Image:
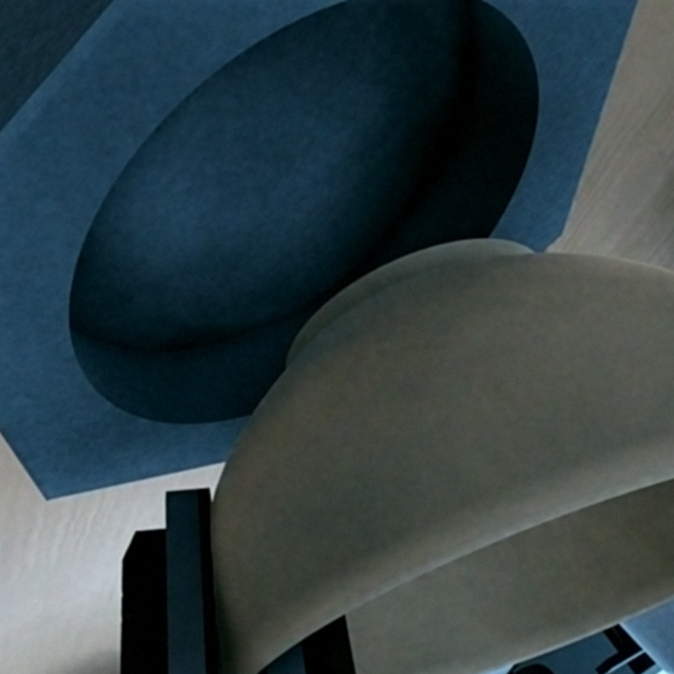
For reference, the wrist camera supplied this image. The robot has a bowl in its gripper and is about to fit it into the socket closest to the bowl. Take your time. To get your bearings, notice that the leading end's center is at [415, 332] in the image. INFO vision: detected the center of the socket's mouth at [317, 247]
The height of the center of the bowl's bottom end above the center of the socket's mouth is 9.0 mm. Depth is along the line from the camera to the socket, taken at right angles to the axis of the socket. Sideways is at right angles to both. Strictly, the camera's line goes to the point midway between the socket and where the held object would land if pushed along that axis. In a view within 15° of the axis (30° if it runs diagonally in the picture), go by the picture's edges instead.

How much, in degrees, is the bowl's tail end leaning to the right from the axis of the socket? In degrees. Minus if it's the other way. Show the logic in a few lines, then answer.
Leading end at [415, 332]
50 mm back along its center line: [529, 591]
If it were straight, that would be at [592, 560]
The difference has a component of 69.0 px to the left
At about 6.52 px/mm, that's 69.0 / 6.52 = 10.6 mm
Its tail end leans asin(10.6 / 50) = 12° that way, so its leading end points to the right
Answer: -12
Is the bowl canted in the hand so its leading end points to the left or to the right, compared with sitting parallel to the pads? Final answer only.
Left
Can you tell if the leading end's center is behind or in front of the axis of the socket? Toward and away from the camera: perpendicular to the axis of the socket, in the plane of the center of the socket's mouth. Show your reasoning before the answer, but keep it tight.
Leading end at [415, 332], socket at [317, 247]
Gap along the axis ≈ 9.0 mm
Pushed straight in, it lands at [387, 296]
Its miss has a component of 82.3 px away from the viewer
Scale that way ≈ 3.13 px/mm
Offset = 82.3 / 3.13 = 26.3 mm
Answer: Behind
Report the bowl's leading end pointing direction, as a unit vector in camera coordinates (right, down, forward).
[-0.31, -0.88, 0.37]
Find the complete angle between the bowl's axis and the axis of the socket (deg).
12 degrees
